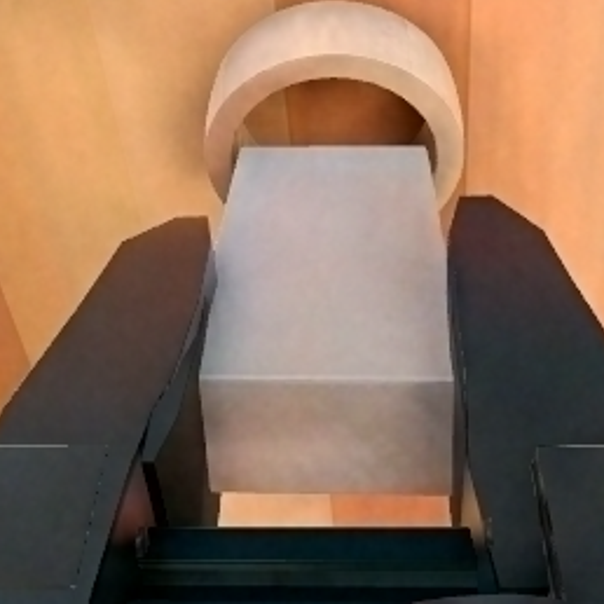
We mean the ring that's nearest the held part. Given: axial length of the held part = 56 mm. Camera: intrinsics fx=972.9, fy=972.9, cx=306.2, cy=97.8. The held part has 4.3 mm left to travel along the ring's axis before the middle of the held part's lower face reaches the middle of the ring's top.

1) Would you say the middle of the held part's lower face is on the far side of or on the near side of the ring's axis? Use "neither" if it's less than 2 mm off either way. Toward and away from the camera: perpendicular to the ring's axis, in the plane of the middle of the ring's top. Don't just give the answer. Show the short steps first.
Leading end at x=333, y=231, ring at x=333, y=162
Gap along the axis ≈ 4.3 mm
Pushed straight on, it lands at x=333, y=212
Its miss has a component of 50.4 px to the far side
Scale that way ≈ 4.78 px/mm
Offset = 50.4 / 4.78 = 10.5 mm
So: far side
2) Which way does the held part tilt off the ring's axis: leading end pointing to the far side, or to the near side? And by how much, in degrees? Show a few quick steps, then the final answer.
If it were straight, the held part would be seen about 44° from end-on
It's seen about 29° from end-on
Its rear end leans 44 - 29 = 15° to the near side, so its leading end points to the far side
So: 15° to the far side
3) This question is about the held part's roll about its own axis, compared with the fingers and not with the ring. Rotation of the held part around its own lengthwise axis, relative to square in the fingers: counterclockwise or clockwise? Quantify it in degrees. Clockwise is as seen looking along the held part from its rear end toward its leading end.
1° clockwise
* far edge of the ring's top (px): x=334, y=254
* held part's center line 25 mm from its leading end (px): x=331, y=324
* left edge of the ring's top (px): x=203, y=162
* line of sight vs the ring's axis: 40°
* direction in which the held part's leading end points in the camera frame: [0.04, -0.36, 0.93]
